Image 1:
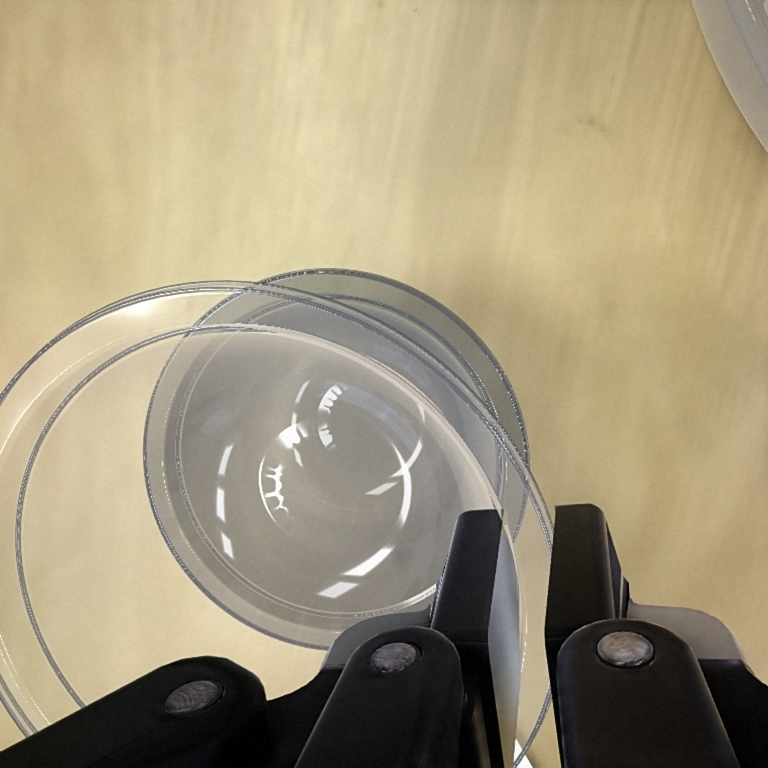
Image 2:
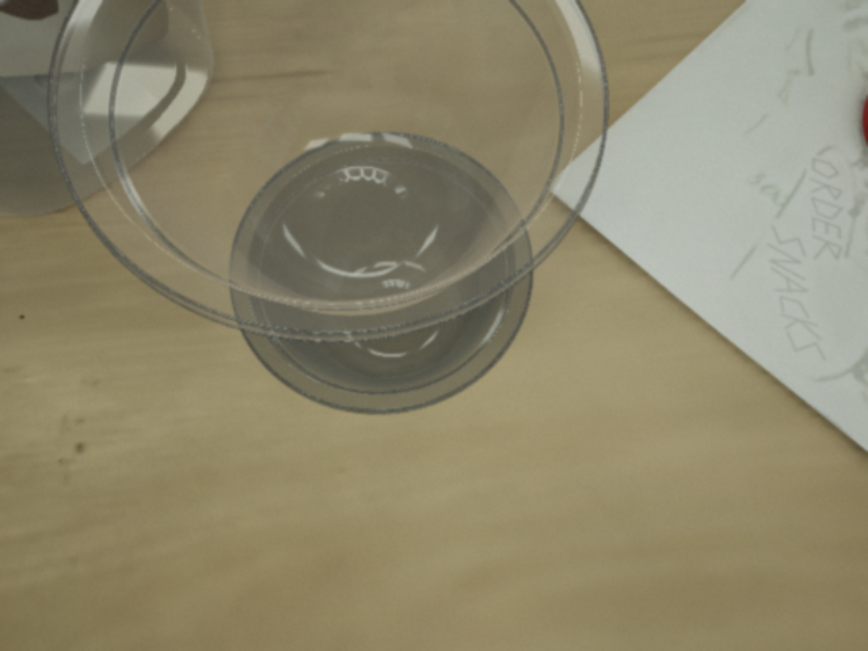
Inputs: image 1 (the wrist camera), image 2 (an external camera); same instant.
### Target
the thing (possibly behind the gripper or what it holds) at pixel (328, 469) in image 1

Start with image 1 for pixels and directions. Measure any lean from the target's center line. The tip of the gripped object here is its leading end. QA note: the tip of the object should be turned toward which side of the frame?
Left
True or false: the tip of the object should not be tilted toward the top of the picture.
True
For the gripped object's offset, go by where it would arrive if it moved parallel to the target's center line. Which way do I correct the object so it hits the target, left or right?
left
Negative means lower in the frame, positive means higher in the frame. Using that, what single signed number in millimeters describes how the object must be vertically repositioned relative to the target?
-2.5 mm
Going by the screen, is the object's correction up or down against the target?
The correction is down on the screen.
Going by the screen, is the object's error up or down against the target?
The error is up on the screen.
